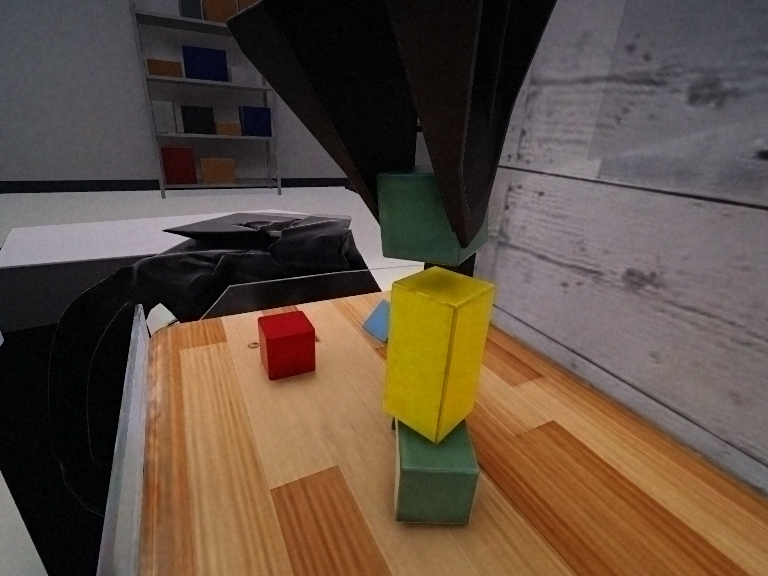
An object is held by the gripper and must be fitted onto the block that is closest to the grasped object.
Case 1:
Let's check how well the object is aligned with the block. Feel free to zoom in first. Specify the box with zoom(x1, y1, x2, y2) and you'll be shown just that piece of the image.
zoom(320, 120, 540, 340)
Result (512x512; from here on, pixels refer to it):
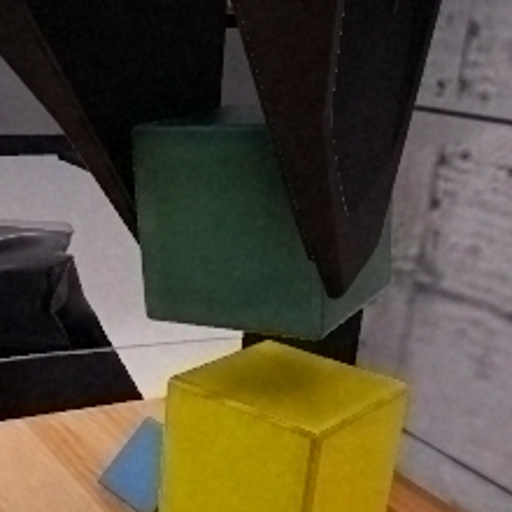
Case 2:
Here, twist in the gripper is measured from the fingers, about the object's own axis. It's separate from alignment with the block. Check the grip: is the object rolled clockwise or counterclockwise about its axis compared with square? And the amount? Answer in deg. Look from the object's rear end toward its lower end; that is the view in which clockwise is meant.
9 degrees counterclockwise
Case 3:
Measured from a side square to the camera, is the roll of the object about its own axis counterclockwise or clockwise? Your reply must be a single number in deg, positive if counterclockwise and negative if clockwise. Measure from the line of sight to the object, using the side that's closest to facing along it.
-27
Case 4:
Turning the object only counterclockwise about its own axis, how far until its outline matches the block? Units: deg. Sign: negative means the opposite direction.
-8
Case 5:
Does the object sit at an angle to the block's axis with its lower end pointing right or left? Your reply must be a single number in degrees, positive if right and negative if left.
8
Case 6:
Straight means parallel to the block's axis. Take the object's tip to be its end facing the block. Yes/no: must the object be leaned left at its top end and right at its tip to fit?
no
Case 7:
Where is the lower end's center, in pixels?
[271, 304]
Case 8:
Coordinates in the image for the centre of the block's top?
[289, 379]
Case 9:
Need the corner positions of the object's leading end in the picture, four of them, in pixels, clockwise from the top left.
[142, 321], [232, 274], [393, 287], [321, 343]
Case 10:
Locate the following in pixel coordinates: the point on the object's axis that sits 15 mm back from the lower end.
[268, 209]
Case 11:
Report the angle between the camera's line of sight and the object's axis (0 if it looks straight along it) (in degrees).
73
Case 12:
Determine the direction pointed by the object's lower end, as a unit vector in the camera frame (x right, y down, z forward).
[0.08, 0.93, 0.37]
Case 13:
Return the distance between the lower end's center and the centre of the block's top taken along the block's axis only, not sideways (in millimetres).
11.8
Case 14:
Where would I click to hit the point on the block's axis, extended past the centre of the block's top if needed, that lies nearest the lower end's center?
[298, 309]
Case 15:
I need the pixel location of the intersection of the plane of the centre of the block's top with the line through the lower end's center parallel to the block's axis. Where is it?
[263, 373]
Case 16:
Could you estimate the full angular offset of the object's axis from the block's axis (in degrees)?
8
